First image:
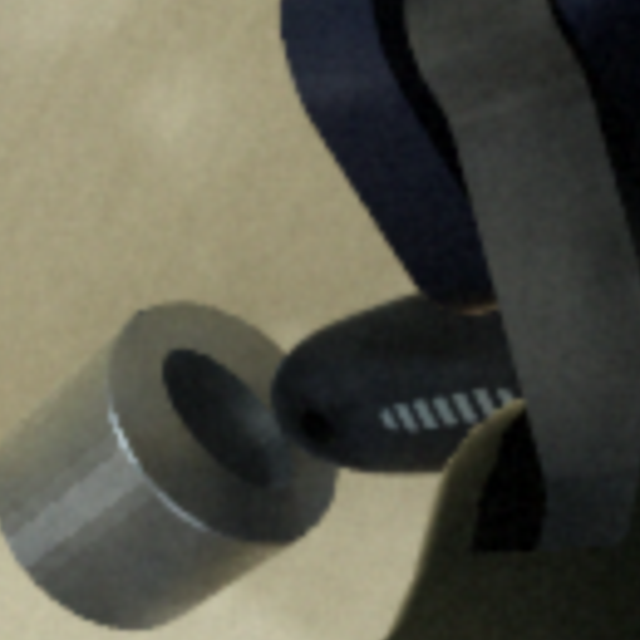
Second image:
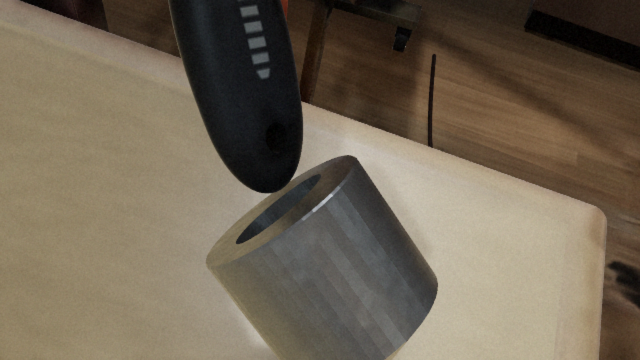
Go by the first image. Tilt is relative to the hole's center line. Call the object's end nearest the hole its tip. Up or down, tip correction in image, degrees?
Down 19°
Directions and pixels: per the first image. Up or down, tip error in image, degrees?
Up 19°
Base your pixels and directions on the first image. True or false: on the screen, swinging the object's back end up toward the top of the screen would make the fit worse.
False
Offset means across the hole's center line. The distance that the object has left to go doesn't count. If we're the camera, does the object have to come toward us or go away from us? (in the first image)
toward us
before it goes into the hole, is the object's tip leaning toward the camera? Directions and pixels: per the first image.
no
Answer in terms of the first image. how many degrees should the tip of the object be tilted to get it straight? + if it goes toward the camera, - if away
+8°
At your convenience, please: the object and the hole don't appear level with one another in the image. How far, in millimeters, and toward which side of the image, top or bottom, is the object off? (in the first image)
Toward the bottom, 5 mm
